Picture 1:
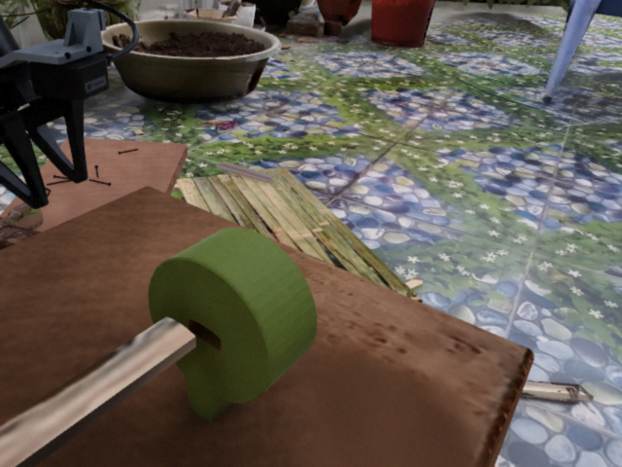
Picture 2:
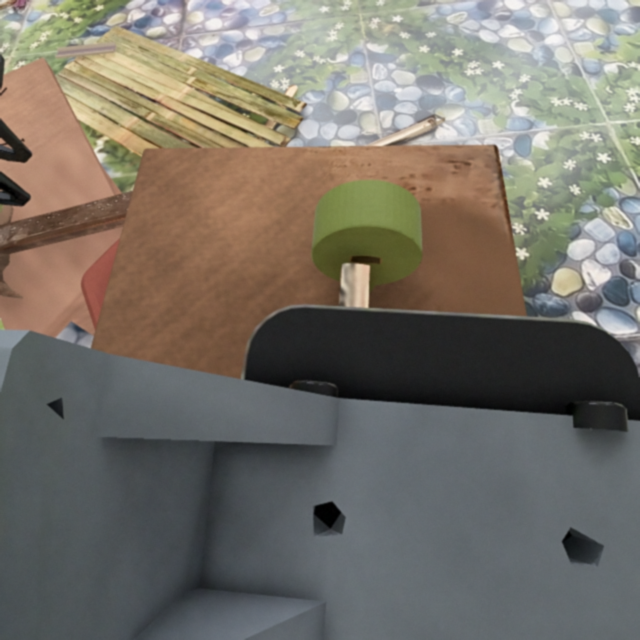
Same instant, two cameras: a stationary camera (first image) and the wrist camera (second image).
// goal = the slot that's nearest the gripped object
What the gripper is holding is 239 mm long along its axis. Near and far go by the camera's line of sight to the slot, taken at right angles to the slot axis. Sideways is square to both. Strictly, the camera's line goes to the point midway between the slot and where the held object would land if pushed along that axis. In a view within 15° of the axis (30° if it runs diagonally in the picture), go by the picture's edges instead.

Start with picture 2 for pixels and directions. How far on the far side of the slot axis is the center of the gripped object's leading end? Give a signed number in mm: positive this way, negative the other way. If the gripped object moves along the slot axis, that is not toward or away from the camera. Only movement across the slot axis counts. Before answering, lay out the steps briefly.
Picture 2: leading end at (355, 266), slot at (366, 259)
Picture 1: leading end at (180, 329), slot at (204, 333)
Let g be the gap along the axis, d the offset away from picture 2's camera, and s the offset to the right in picture 2
s ≈ -4.6 mm
In picture 2 it looks 3.2 mm out along the axis: 0.84 g + 0.54 d + 0.01 s = 3.2
In picture 1 it looks -5.1 mm across the axis (down is positive): 0.63 d + 0.78 s = -5.1
Solving: g = 5.4 mm, d = -2.4 mm
Answer: -2.4

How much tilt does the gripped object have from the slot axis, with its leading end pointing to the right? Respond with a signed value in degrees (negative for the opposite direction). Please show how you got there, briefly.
Leading end at (355, 266)
10 mm back along its center line: (354, 285)
If it were straight, that would be at (354, 285)
The difference has a component of 0.1 px to the left
At about 2.27 px/mm, that's 0.1 / 2.27 = 0.0 mm
Its back end leans asin(0.0 / 10) = 0° that way
Answer: 0

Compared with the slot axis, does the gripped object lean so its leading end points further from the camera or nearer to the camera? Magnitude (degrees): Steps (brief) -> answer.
If it were straight, the gripped object would be seen about 59° from end-on
It's seen about 59° from end-on
Its back end leans 59 - 59 = 0°
Answer: 0°

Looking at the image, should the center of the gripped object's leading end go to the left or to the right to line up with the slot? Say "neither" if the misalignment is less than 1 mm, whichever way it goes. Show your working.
Leading end at (355, 266), slot at (366, 259)
Gap along the axis ≈ 5.4 mm
Pushed straight in, it lands at (356, 256)
Its miss has a component of 10.0 px to the left
Scale that way ≈ 2.18 px/mm
Offset = 10.0 / 2.18 = 4.6 mm
Answer: Right
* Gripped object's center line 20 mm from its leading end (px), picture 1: (127, 367)
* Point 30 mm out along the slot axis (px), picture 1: (126, 390)
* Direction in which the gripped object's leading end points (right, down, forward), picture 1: [0.57, -0.38, 0.73]
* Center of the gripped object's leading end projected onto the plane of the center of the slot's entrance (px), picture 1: (193, 321)

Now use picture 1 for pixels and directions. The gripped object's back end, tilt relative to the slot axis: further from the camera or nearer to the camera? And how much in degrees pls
1° further
